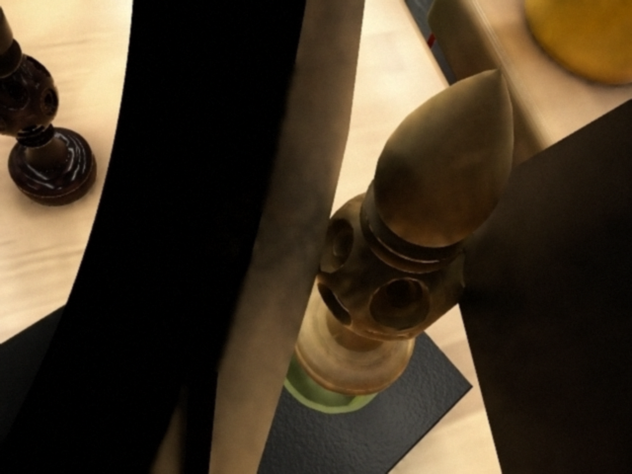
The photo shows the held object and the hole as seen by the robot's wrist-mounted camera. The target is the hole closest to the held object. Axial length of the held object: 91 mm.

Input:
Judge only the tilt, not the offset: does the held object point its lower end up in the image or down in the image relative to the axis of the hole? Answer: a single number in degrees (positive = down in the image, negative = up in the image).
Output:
1

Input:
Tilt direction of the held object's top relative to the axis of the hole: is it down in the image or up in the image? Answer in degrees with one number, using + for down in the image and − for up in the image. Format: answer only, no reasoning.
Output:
-1

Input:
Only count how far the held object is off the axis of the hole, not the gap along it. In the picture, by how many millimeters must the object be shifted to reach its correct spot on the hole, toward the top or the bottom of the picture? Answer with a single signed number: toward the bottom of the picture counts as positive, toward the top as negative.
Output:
-1.5 mm

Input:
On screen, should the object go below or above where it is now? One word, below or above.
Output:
above

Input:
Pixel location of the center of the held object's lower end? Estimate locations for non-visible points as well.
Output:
(350, 334)

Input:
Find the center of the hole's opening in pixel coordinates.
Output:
(332, 350)

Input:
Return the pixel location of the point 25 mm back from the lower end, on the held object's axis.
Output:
(367, 303)

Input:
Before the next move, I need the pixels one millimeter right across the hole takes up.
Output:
3.3

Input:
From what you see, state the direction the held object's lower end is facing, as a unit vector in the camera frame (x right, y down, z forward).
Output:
[-0.08, 0.43, 0.90]

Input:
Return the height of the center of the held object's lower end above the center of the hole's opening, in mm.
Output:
26.8

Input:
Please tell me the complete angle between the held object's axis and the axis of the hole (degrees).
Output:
4
